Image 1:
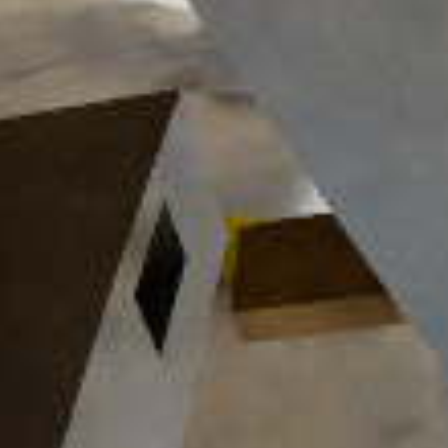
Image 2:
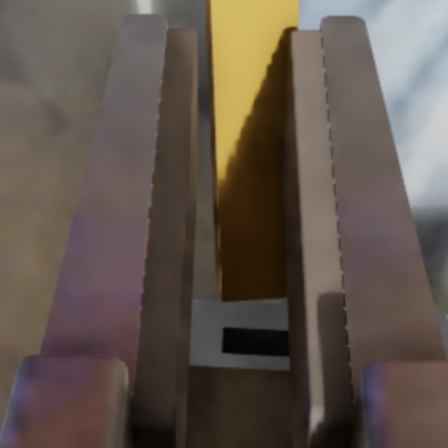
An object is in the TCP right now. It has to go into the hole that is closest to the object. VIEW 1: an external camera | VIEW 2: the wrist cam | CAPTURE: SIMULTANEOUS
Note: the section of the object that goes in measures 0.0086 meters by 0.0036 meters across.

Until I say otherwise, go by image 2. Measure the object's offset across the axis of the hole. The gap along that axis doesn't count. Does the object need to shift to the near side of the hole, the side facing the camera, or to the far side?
near
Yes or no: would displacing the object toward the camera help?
Yes
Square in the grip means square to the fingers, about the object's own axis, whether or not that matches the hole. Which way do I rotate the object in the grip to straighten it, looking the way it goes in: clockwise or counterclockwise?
clockwise
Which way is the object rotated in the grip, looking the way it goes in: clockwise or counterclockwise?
counterclockwise
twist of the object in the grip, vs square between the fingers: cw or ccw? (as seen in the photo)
ccw
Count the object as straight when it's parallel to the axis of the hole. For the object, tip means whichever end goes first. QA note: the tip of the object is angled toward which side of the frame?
Right
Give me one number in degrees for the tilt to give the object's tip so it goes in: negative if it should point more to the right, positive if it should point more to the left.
+3.8°
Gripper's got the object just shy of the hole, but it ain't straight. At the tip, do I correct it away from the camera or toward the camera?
Away
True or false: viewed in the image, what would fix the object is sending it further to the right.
True
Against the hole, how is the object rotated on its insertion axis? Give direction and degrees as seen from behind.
Anticlockwise 11.5°
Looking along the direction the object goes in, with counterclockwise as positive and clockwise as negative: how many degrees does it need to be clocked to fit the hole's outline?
-11.5°
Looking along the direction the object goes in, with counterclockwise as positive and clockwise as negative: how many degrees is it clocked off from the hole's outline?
11.5°
